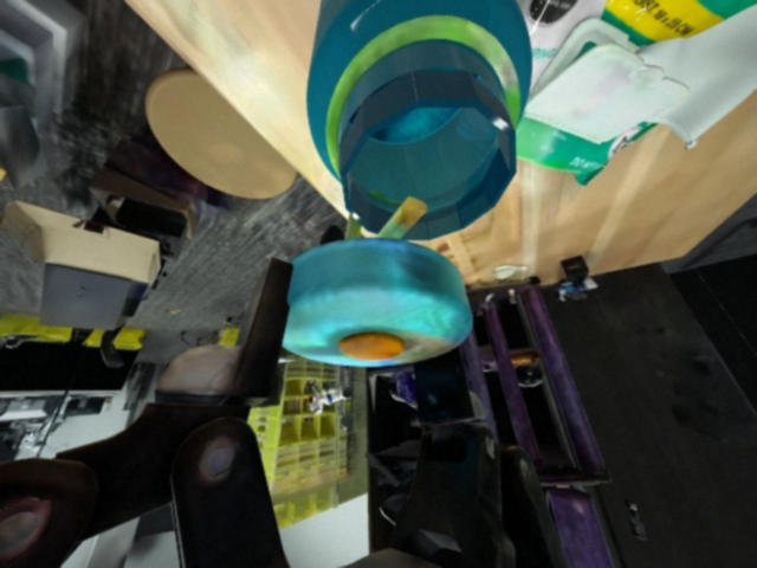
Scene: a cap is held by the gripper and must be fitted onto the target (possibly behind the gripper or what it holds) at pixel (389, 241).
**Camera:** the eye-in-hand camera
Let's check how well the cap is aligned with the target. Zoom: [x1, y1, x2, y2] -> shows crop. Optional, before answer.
[200, 130, 490, 420]
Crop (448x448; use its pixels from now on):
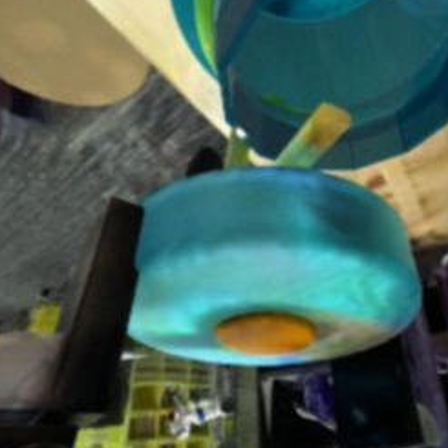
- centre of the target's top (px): (292, 171)
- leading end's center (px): (265, 261)
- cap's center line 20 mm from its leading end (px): (267, 339)
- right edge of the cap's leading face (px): (403, 254)
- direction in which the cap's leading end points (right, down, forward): [-0.03, -0.83, 0.56]
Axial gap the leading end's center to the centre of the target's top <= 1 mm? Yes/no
no
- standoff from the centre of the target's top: 28.6 mm
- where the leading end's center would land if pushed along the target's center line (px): (262, 168)
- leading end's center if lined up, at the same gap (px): (299, 262)
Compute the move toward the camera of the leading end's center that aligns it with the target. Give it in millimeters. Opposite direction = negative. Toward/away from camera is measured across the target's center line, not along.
-2.0
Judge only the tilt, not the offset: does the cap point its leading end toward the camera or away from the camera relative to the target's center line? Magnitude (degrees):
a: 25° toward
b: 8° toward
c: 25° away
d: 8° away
d
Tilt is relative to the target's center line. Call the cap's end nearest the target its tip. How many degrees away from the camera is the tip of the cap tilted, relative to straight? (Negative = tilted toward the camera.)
8°
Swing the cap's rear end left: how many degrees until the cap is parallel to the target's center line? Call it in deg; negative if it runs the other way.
0
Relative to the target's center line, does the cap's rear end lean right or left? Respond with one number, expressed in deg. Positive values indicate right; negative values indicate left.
0
